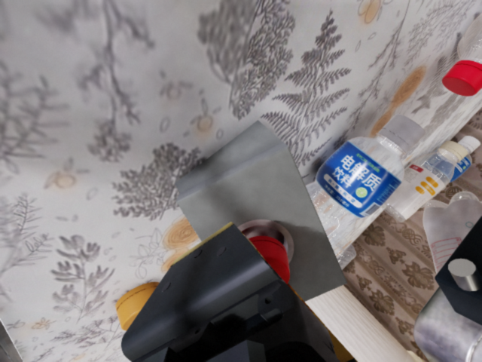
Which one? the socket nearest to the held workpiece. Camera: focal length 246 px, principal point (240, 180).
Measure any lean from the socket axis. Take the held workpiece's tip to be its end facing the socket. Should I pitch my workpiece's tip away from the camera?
Yes.
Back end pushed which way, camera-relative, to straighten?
Toward the camera.
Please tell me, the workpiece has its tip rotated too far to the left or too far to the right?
Too far to the right.
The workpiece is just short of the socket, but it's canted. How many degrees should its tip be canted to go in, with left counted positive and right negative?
+8.4°
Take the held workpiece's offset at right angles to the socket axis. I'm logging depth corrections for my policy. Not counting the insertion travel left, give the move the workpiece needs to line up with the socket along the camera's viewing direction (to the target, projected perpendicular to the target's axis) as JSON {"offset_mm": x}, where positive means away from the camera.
{"offset_mm": -1.4}
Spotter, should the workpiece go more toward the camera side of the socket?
Yes
